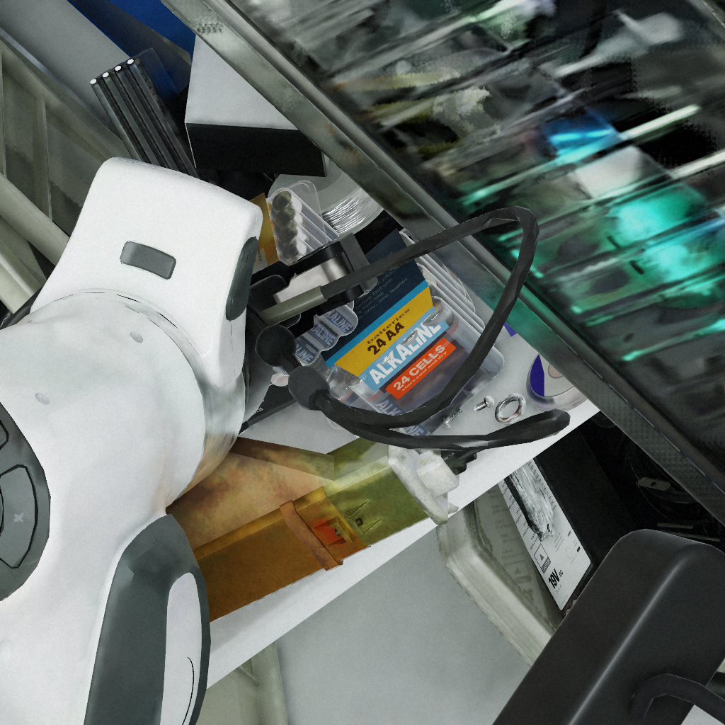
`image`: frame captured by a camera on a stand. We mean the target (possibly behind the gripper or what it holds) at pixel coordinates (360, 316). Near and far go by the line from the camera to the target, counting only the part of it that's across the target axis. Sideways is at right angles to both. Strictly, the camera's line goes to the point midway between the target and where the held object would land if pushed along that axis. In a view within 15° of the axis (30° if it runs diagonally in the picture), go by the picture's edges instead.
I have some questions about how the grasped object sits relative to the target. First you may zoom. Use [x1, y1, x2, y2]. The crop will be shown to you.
[110, 100, 560, 550]
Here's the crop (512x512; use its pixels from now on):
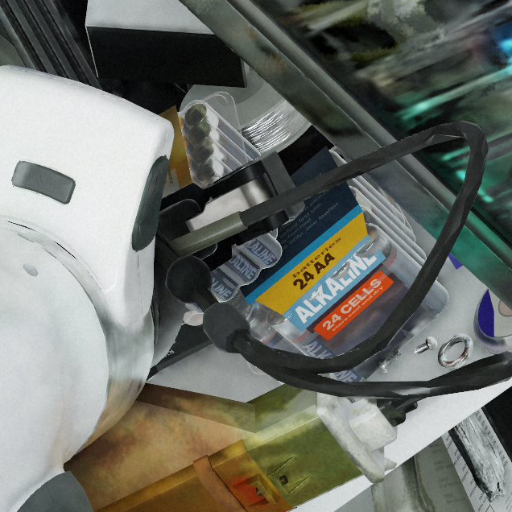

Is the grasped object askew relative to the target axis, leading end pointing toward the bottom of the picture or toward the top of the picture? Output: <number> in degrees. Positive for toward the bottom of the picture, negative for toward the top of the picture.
0

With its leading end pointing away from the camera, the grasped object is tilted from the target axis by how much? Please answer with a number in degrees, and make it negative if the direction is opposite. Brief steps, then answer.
If it were straight, the grasped object would be seen about 56° from end-on
It's seen about 45° from end-on
Its tail end leans 56 - 45 = 11° nearer to the camera, so its leading end points further from the camera
Answer: +11

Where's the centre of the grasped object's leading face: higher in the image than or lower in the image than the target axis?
Lower

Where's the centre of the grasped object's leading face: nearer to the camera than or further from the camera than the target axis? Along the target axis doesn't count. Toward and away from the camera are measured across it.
Further

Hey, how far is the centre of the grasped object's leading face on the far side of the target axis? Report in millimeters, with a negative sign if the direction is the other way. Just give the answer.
+4.9

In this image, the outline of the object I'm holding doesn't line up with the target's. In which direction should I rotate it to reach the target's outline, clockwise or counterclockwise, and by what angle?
Counterclockwise, 15°.

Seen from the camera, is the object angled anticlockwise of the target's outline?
No
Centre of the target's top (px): (284, 245)
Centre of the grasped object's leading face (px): (216, 238)
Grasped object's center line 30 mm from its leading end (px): (175, 202)
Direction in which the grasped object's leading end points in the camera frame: [0.52, 0.45, 0.73]
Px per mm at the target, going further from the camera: 1.4
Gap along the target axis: 23.9 mm
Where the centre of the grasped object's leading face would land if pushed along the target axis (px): (253, 270)
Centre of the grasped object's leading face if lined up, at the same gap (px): (247, 213)
